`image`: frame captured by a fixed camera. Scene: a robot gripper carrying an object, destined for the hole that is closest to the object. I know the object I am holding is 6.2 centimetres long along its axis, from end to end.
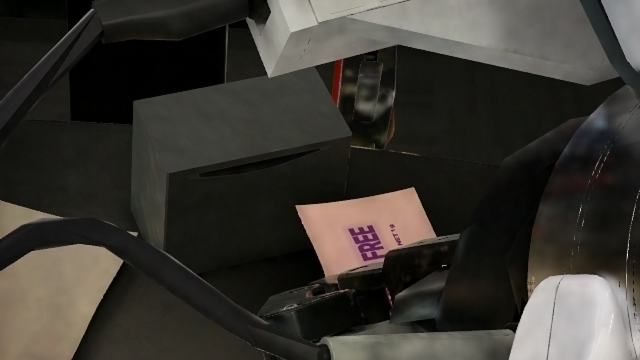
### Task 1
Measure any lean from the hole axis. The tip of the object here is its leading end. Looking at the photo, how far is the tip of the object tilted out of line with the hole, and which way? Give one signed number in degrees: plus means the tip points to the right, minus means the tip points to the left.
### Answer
4°
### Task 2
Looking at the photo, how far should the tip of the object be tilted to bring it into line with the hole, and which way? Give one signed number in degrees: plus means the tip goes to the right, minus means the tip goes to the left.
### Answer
-4°
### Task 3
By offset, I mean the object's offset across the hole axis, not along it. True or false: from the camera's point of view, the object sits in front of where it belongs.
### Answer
False
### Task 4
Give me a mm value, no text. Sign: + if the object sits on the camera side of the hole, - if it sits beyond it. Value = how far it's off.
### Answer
-15.9
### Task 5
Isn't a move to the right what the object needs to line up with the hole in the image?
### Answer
No
